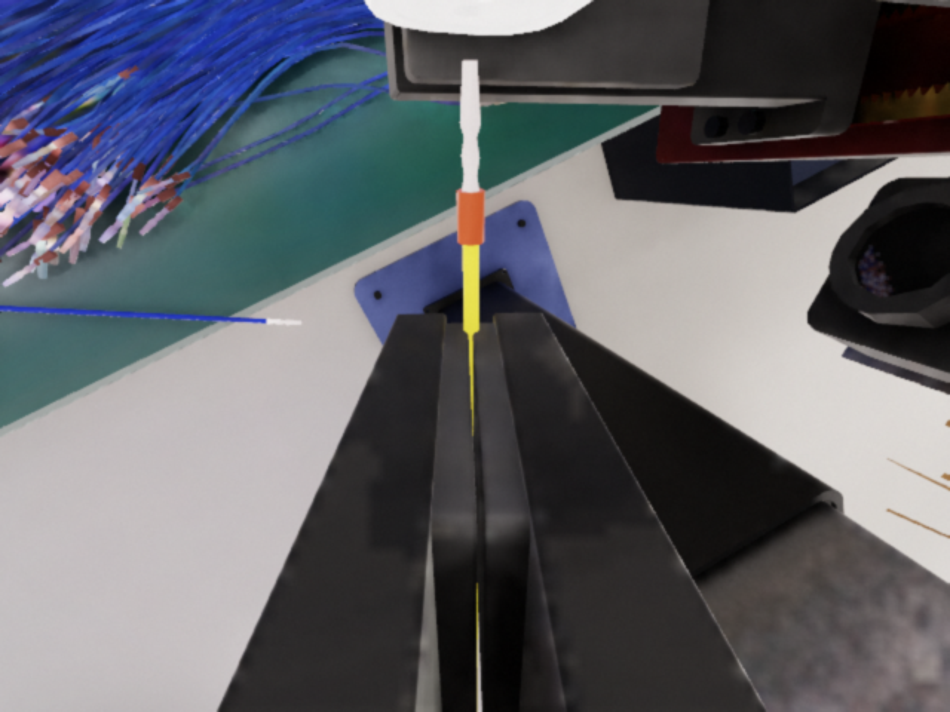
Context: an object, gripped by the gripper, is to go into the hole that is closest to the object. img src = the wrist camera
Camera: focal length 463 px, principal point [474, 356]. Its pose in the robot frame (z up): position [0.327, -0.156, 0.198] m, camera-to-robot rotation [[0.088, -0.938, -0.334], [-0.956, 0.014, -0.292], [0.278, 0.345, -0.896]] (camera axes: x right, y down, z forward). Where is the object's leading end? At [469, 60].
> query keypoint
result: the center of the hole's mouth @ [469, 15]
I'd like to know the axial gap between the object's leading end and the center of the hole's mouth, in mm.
3.5 mm
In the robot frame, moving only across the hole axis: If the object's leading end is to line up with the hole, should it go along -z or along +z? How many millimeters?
+z, 0.6 mm
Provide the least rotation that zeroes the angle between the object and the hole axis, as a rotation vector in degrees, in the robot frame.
[-1, 10, -2]
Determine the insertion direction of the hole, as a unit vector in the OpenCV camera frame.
[-0.01, -0.93, -0.36]
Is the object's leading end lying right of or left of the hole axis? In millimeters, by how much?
Left, 0.1 mm
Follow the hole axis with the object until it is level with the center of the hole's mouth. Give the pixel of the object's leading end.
[469, 17]
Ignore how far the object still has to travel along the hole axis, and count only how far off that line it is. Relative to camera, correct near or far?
Near
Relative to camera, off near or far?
Far
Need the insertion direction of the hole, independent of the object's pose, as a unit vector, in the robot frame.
[0.99, 0.10, 0.00]
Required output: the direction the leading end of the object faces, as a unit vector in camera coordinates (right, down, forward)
[0.00, -0.85, -0.52]
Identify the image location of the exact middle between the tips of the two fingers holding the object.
[470, 405]
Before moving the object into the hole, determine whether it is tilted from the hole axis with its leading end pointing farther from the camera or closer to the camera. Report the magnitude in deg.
Closer, 10 degrees
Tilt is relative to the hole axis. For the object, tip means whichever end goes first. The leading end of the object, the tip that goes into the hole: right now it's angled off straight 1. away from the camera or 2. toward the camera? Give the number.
2
